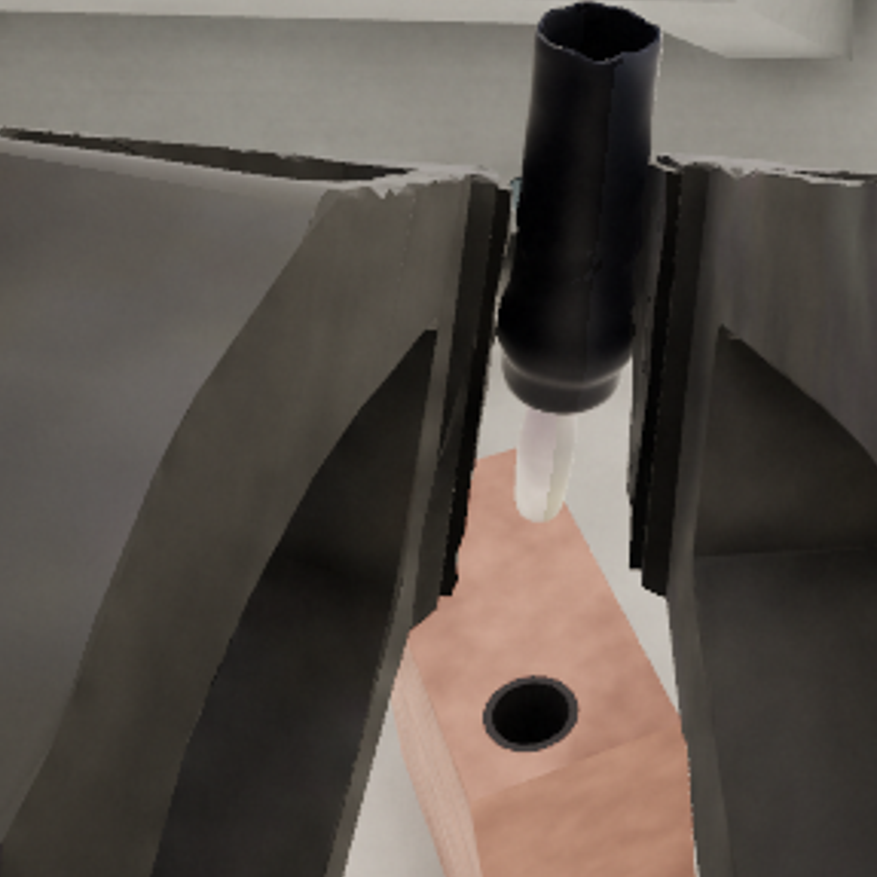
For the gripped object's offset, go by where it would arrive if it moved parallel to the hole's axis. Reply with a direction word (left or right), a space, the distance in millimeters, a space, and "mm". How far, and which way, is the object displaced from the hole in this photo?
right 3 mm
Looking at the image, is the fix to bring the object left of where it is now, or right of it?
The fix is to bring it left.
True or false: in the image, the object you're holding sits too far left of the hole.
False
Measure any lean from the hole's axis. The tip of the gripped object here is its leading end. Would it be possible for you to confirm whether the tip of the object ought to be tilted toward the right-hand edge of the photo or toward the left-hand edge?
It ought to be tilted toward the right-hand edge.
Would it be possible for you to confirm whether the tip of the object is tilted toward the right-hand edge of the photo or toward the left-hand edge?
It is tilted toward the left-hand edge.
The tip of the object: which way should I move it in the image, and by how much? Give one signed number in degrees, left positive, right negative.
-7.9°
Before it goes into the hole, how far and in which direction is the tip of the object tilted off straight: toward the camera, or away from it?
10.0° away from the camera
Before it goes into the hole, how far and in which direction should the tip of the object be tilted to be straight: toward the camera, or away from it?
10.0° toward the camera
